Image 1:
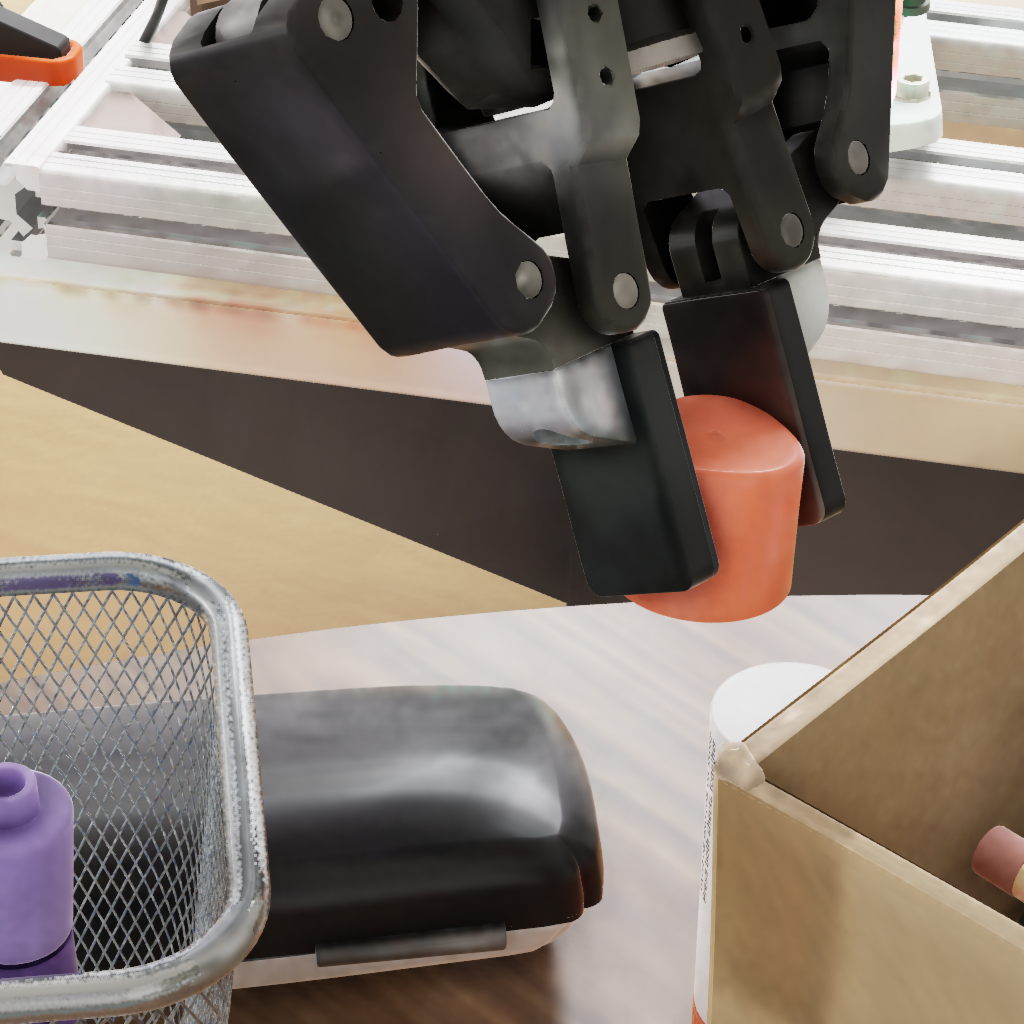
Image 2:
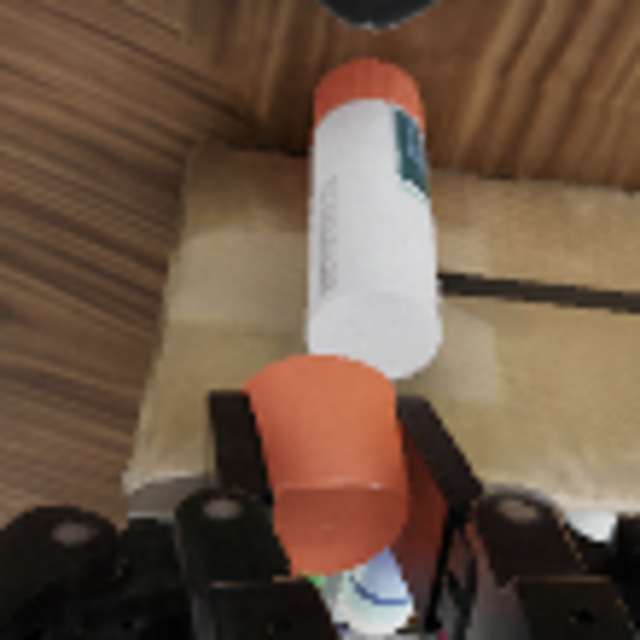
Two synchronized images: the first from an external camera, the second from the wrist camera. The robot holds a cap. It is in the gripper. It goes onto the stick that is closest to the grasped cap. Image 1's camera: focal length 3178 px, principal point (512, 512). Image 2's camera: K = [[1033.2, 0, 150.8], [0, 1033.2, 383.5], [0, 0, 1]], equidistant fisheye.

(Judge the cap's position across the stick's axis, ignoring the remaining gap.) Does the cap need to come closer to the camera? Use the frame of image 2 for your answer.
No.
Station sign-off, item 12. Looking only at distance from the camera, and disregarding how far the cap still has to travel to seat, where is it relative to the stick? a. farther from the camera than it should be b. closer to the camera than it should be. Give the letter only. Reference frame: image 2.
b
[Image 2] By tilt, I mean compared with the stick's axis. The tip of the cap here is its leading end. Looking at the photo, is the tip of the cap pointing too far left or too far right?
It's pointing too far left.
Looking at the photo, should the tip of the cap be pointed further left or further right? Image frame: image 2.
It should be pointed further right.
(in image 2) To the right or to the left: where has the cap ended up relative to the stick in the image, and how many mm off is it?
To the left, 10.4 mm
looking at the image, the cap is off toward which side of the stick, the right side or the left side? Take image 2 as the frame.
the left side
